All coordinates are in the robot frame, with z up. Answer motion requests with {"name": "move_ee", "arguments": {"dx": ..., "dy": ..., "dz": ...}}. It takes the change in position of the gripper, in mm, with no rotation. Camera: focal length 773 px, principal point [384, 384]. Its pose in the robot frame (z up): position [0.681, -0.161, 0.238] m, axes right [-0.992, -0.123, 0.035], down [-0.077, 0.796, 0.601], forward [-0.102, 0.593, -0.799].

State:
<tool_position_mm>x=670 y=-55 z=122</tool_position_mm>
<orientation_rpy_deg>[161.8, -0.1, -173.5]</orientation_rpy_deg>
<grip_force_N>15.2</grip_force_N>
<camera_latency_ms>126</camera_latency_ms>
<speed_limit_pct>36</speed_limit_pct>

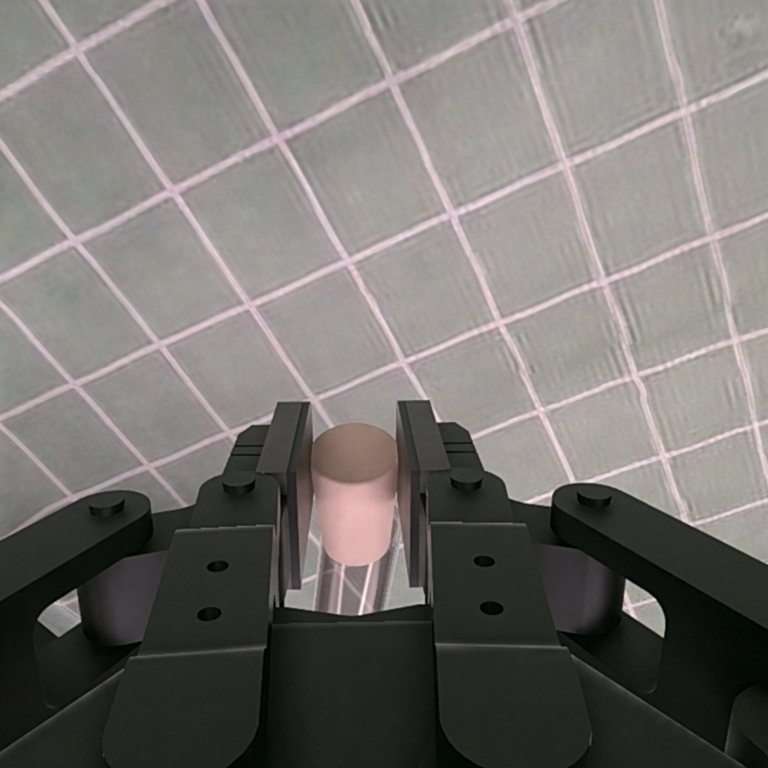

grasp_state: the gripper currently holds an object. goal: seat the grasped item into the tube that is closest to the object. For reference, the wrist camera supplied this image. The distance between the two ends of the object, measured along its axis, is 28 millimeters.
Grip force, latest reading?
15.2 N
